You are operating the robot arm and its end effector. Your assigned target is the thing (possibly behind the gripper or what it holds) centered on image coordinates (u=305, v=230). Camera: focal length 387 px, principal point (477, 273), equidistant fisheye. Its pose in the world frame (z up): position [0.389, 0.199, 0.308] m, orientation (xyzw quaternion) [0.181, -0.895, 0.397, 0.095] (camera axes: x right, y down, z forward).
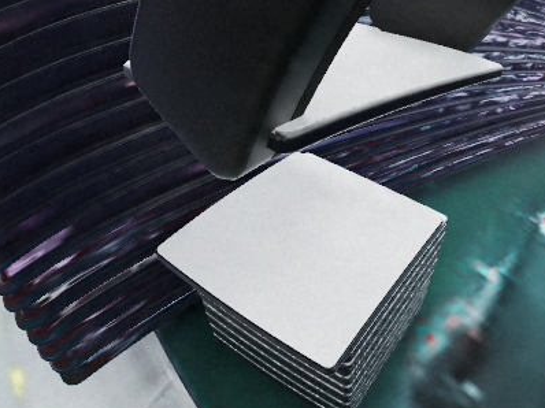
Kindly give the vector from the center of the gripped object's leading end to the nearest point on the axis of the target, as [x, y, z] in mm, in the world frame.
[-1.1, -0.2, 0.0]
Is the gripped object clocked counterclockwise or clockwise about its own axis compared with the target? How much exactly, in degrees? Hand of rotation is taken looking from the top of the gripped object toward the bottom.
8 deg clockwise
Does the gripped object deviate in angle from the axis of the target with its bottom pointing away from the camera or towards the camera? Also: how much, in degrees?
2 deg towards
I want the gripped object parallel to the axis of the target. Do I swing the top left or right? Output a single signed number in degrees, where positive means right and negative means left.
+3
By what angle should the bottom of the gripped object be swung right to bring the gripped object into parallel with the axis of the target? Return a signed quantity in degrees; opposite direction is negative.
-3
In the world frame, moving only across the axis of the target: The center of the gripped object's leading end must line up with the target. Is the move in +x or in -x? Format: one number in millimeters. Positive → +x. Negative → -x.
-1
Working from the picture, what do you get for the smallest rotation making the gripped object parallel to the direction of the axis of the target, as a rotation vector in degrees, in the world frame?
[0, -4, 0]
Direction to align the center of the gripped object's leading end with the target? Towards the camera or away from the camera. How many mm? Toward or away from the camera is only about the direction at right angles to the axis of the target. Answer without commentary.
0 mm
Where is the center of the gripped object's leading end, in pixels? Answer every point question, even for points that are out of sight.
(313, 60)
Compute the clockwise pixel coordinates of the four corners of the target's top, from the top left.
(151, 249), (296, 149), (446, 218), (331, 374)
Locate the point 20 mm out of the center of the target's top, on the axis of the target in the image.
(309, 144)
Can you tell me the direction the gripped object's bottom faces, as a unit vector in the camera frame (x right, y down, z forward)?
[-0.25, 0.70, 0.67]
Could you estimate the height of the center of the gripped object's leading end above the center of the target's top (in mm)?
35
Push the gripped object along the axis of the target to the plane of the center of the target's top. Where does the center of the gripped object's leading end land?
(300, 229)
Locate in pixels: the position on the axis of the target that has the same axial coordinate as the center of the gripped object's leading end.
(319, 61)
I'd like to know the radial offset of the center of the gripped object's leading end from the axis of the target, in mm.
1
